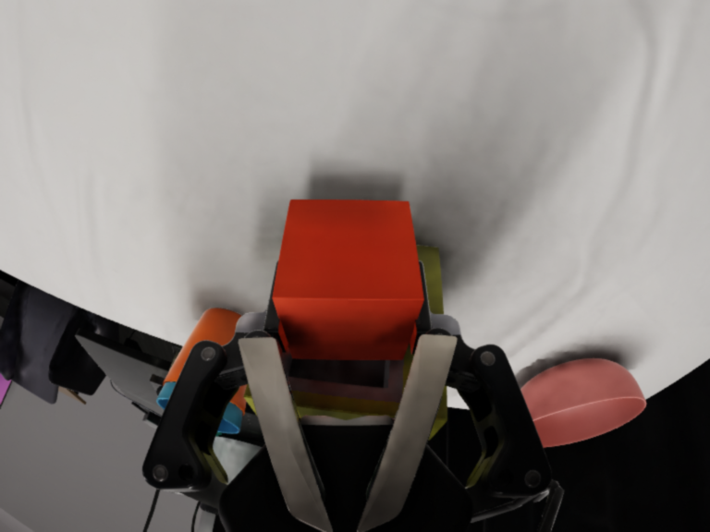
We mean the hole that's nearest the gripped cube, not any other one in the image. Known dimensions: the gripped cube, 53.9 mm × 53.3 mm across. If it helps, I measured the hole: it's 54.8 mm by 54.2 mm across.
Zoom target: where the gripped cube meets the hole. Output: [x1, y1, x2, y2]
[240, 200, 490, 450]
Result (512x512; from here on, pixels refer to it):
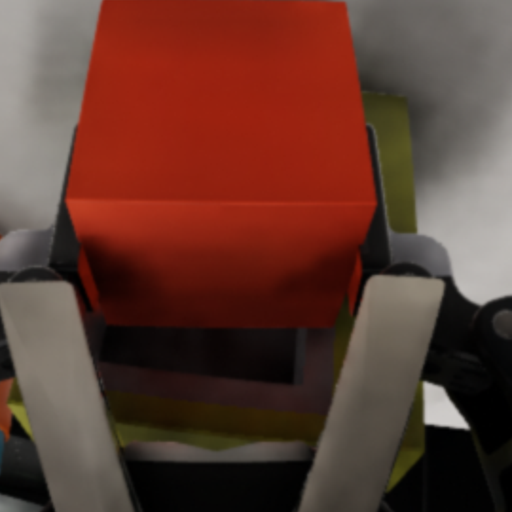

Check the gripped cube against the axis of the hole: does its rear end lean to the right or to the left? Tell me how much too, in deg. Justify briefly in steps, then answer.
Leading end at (221, 231)
50 mm back along its center line: (222, 101)
If it were straight, that would be at (224, 88)
The difference has a component of 1.8 px to the left
At about 5.04 px/mm, that's 1.8 / 5.04 = 0.4 mm
Its rear end leans asin(0.4 / 50) = 0° that way
Answer: 0°

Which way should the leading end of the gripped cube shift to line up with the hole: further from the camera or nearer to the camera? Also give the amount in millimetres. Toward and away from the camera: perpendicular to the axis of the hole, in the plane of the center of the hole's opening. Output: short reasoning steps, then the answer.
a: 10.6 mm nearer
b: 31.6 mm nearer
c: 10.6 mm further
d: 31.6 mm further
Leading end at (221, 231), hole at (199, 274)
Gap along the axis ≈ 3.3 mm
Pushed straight in, it lands at (221, 238)
Its miss has a component of 35.2 px further from the camera
Scale that way ≈ 3.31 px/mm
Offset = 35.2 / 3.31 = 10.6 mm
Answer: a

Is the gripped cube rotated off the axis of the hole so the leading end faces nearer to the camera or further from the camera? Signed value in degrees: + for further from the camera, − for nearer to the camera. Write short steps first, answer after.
If it were straight, the gripped cube would be seen about 35° from end-on
It's seen about 31° from end-on
Its rear end leans 35 - 31 = 4° nearer to the camera, so its leading end points further from the camera
Answer: 4

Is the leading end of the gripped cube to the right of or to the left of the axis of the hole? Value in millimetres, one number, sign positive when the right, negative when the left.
5.5

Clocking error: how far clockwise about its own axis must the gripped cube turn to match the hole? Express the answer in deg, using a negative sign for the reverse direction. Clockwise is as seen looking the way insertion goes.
6

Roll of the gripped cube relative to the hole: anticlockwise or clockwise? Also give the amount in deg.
6° anticlockwise

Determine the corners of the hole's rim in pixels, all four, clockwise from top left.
(114, 178), (313, 199), (303, 385), (67, 356)

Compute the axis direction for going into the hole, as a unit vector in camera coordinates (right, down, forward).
[-0.03, 0.68, 0.74]

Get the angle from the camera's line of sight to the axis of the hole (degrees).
31

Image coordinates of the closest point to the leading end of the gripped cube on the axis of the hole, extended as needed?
(199, 267)

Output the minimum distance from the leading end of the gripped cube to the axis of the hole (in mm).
12.0
